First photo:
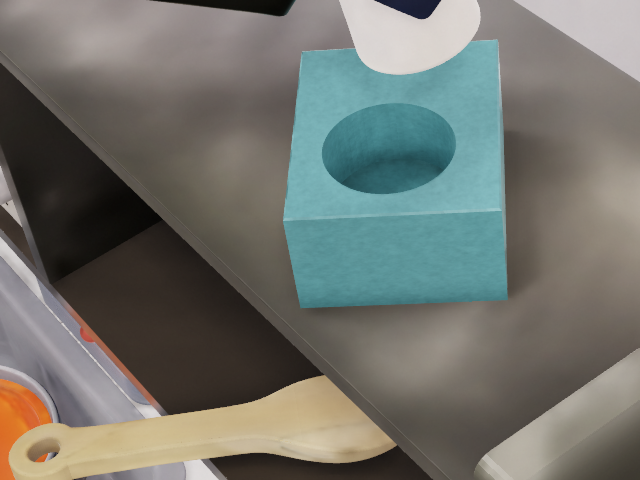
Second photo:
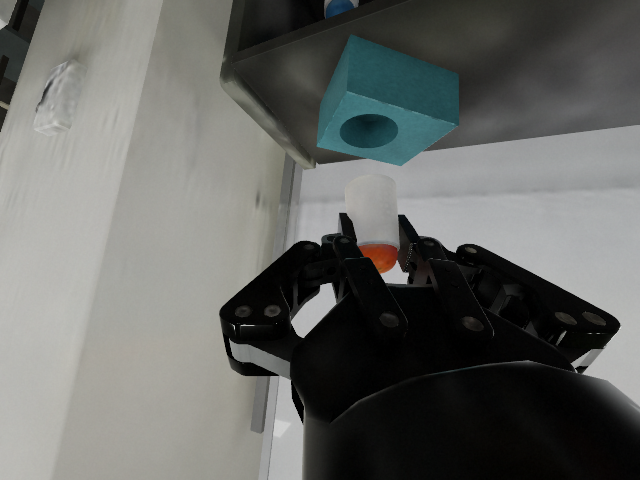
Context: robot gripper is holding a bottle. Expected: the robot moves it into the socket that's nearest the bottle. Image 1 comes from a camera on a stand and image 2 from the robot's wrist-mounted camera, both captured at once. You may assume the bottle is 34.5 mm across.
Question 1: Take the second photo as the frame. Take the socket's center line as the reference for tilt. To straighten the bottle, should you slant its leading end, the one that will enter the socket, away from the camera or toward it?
toward
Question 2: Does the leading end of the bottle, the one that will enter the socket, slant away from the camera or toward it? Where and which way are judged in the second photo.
away
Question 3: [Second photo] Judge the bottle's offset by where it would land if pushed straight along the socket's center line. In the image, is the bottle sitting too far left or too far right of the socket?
Right
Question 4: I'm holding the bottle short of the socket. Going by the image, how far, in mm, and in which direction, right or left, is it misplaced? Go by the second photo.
3.1 mm, right
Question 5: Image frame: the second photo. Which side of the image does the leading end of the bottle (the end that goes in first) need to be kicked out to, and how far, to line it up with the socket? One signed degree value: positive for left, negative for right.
-5°
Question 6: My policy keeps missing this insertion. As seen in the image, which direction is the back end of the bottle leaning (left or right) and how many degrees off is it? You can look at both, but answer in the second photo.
Right, 5 degrees
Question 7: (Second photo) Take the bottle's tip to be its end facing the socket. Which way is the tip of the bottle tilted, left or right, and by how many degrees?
Left, 5 degrees
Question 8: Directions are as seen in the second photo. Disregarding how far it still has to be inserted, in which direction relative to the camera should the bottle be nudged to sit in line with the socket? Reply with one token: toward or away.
toward
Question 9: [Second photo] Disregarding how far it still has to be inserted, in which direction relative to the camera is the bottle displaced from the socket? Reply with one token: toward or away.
away
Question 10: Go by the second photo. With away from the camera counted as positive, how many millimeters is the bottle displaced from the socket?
13.8 mm
